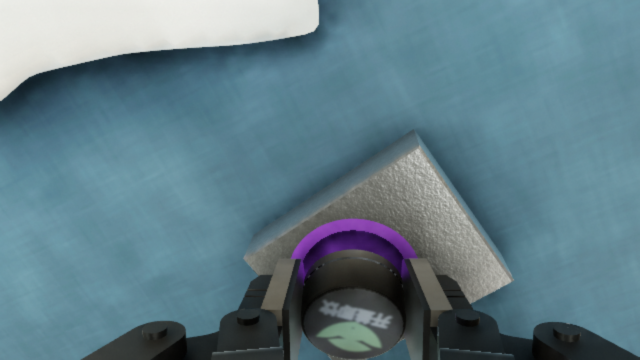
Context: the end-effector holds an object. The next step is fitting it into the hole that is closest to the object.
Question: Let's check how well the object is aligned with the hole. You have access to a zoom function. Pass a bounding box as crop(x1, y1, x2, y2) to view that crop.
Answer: crop(260, 150, 470, 360)
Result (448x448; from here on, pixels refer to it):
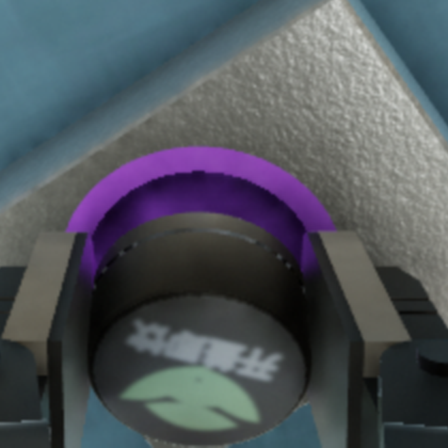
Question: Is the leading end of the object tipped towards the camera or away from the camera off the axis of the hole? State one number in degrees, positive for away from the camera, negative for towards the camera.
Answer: -10
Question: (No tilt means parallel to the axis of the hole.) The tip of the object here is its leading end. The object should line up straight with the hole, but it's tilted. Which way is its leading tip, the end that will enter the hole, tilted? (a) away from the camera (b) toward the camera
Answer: b
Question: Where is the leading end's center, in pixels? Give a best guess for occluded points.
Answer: (198, 294)
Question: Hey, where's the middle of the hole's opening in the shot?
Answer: (200, 275)
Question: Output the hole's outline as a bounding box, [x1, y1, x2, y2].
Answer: [86, 172, 317, 370]
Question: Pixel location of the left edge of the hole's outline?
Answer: (85, 270)
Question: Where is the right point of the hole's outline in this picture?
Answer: (317, 280)
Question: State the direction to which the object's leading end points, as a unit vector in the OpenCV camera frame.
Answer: [0.06, -0.52, 0.86]
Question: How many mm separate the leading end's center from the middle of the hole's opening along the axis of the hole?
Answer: 5 mm
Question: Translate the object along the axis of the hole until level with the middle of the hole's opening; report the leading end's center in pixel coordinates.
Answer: (199, 274)
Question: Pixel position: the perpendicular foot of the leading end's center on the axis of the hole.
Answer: (200, 294)
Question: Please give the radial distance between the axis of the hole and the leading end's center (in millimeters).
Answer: 0
